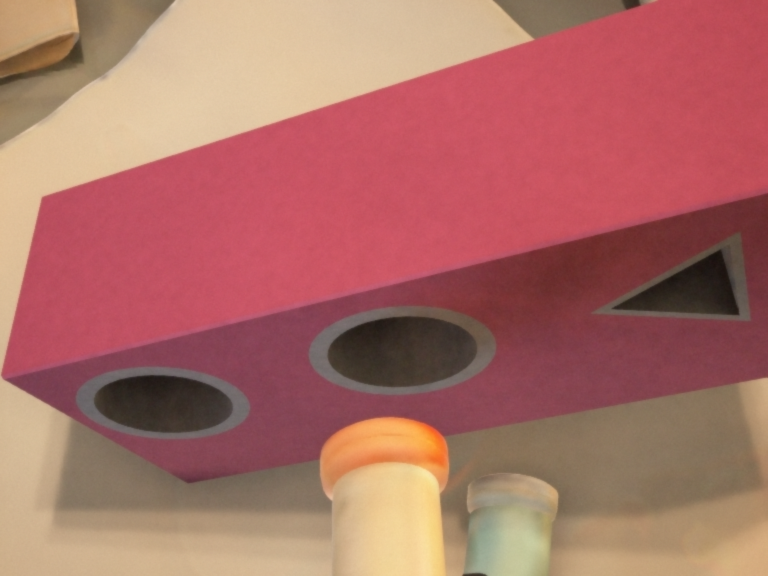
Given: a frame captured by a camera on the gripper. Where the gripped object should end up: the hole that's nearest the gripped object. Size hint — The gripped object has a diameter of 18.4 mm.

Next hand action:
Swing the gripped object's rear end 12° away from the viewer, pivoting on its leading end. Move the gripped object 3.3 mm to the right and 6.3 mm away from the viewer. Then push it straight in.
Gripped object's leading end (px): (383, 449)
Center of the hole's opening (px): (402, 354)
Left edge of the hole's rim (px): (326, 356)
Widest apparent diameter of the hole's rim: 150 px
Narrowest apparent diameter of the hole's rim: 70 px
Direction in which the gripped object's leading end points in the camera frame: [-0.03, -0.72, 0.69]
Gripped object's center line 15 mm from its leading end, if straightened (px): (386, 553)
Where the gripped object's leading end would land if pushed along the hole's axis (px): (380, 335)
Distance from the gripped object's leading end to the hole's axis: 7.1 mm
